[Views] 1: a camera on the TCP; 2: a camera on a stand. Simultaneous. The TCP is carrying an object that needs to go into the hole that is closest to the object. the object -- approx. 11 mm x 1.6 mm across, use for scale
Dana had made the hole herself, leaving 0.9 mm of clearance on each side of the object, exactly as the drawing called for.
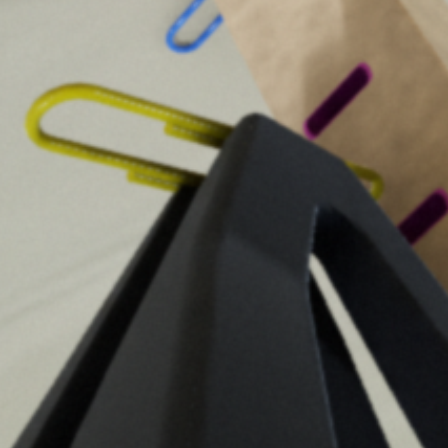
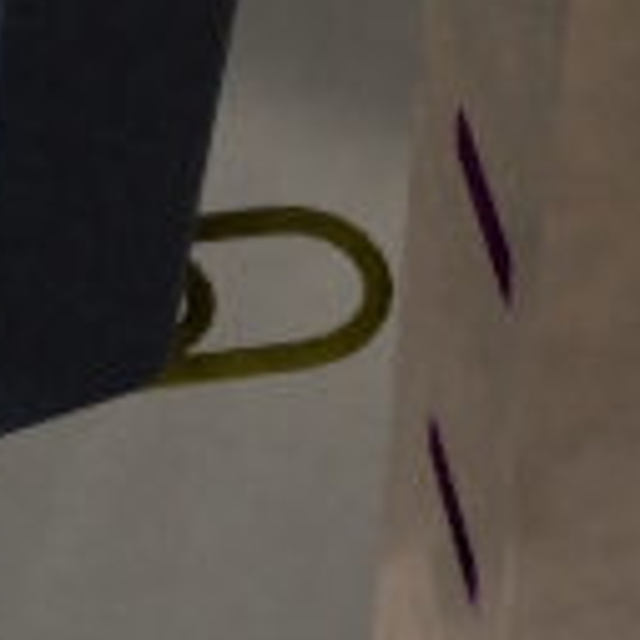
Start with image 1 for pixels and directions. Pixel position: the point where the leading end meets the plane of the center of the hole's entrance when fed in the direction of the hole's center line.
(394,211)
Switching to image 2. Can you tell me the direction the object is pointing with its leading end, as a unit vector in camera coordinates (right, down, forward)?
[0.96, -0.09, 0.26]
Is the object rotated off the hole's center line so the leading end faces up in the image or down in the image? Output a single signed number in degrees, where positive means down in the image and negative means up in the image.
-0.5
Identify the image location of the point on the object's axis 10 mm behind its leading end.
(202,296)
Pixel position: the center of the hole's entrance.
(483,202)
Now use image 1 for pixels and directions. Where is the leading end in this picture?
(371,204)
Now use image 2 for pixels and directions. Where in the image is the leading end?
(390,274)
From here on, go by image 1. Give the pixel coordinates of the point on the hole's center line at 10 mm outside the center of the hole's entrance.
(361,216)
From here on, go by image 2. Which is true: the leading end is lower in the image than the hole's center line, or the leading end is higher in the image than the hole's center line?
lower
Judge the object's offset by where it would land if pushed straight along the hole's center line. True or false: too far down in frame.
True
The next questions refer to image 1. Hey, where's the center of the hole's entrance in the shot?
(410,230)
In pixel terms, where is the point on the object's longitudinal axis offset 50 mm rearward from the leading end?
(30,114)
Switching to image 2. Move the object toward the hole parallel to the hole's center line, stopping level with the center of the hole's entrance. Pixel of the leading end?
(480,264)
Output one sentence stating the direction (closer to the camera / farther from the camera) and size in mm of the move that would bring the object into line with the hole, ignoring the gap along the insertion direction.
Move it 2 mm closer to the camera.
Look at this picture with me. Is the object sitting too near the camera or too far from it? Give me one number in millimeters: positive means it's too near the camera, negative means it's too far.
-2 mm
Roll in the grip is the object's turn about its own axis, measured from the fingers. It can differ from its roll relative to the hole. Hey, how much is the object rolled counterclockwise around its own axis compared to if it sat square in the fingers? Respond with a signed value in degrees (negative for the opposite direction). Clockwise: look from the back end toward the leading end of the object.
-1.0
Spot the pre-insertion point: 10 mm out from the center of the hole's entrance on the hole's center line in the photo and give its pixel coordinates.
(295,222)
